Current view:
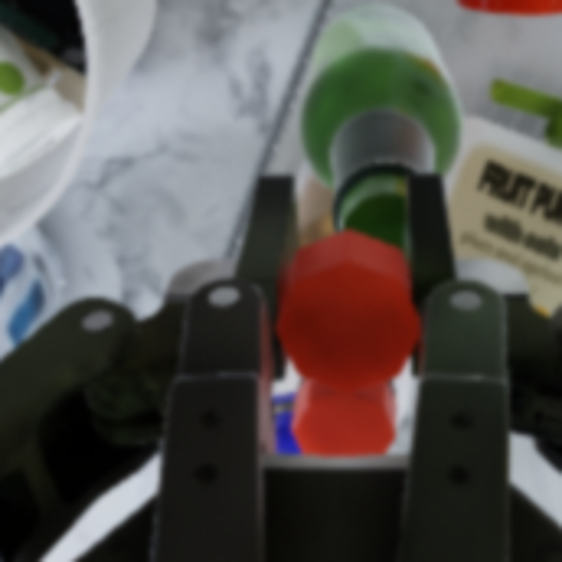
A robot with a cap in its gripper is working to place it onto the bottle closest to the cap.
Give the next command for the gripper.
Swing the cap's rear end 3° away from the viewer, pivoting on its leading end. Shift the cap 0.007 m to the right and 0.002 m away from the viewer. Then slide it straight on.
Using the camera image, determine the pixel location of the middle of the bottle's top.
(388, 239)
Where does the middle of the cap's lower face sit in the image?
(349, 296)
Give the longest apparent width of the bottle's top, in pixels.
96 px
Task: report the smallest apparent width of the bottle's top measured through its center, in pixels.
89 px
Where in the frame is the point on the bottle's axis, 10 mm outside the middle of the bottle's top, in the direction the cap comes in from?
(389, 258)
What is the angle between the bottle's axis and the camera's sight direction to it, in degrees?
22°
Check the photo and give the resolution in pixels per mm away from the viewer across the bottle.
4.5
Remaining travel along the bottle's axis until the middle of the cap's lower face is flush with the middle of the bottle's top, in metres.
0.032 m
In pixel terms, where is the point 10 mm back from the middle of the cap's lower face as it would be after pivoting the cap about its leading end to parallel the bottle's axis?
(348, 322)
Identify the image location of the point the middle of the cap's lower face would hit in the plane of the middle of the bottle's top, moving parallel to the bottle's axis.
(352, 229)
